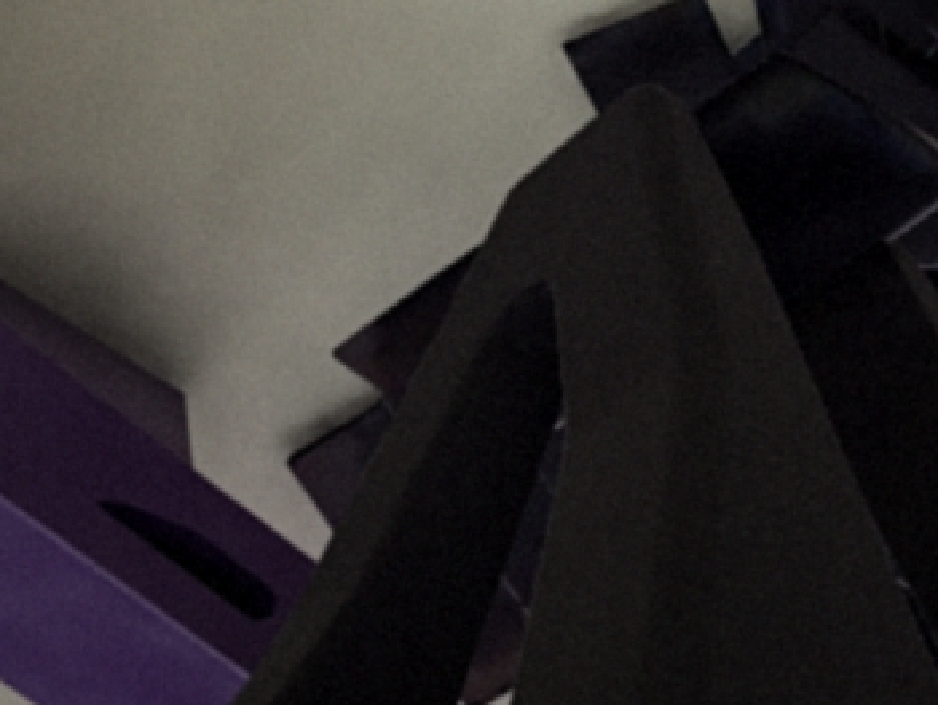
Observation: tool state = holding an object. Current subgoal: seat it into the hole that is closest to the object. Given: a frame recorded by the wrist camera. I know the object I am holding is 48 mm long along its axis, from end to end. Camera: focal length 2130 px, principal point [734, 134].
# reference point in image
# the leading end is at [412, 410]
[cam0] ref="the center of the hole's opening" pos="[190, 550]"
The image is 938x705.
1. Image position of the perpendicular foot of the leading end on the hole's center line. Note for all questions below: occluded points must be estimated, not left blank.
[432, 393]
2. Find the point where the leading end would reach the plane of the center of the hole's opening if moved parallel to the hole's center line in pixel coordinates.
[169, 568]
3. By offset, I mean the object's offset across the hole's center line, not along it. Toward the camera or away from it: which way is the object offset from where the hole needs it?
Toward
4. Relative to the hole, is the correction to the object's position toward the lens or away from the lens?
Away from the lens
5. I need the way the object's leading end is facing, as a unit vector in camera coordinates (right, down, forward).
[-0.70, 0.44, 0.56]
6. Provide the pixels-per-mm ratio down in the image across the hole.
12.2
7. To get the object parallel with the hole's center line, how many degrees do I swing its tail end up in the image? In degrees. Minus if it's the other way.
2
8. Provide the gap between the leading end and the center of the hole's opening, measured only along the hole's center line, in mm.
31.0 mm
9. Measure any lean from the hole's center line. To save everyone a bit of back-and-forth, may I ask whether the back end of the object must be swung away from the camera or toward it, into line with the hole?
Away
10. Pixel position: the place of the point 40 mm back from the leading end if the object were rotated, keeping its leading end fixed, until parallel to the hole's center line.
[810, 152]
